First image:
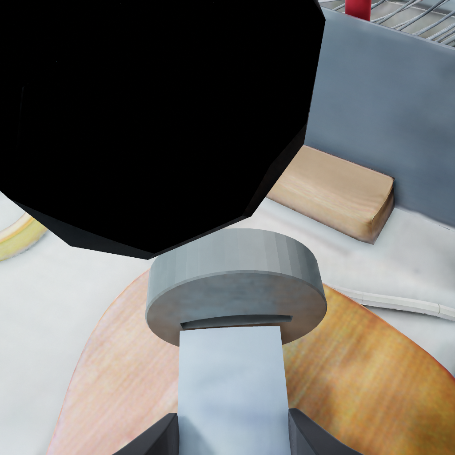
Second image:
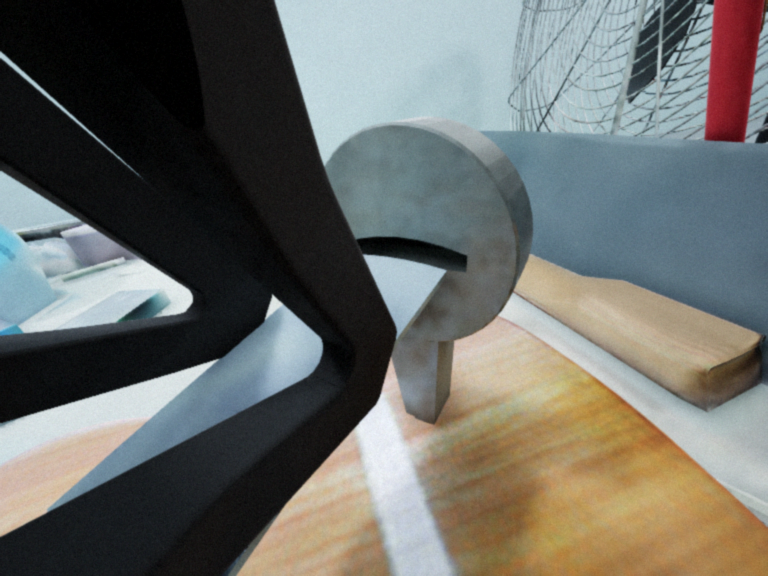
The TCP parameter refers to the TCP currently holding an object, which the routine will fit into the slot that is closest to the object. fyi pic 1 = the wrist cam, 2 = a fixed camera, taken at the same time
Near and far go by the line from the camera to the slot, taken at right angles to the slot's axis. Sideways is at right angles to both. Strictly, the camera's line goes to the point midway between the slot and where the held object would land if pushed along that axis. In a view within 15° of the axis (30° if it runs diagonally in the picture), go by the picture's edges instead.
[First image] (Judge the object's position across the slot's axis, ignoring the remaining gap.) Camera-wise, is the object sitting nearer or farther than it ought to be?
farther

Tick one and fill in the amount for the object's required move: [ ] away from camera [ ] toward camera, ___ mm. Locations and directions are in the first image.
Toward camera, 3 mm

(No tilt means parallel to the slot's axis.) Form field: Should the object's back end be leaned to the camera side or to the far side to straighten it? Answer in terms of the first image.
The back end should be leaned 9° to the camera side.

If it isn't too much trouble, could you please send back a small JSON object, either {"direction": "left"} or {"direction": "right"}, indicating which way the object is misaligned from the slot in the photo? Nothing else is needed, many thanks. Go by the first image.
{"direction": "left"}

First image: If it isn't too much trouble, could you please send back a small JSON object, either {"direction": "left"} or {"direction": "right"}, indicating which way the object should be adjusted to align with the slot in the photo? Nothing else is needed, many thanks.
{"direction": "right"}
